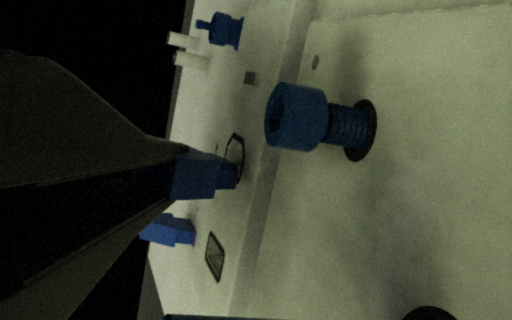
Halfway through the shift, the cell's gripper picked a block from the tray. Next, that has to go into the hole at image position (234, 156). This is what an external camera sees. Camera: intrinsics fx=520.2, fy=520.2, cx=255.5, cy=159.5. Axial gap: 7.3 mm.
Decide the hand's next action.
Tilt the block's back end 6 degrees toward the top of the picture and 26 degrees to the far side, pivoting on its leading end. Move the block 5.1 mm toward the top of the picture and 12.1 mm to the far side. Then slide it straight in.
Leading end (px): x=221, y=169
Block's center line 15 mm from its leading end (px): x=184, y=169
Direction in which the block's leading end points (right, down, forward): [0.71, 0.02, 0.71]
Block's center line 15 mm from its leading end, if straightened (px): x=176, y=163
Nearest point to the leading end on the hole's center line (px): x=214, y=153
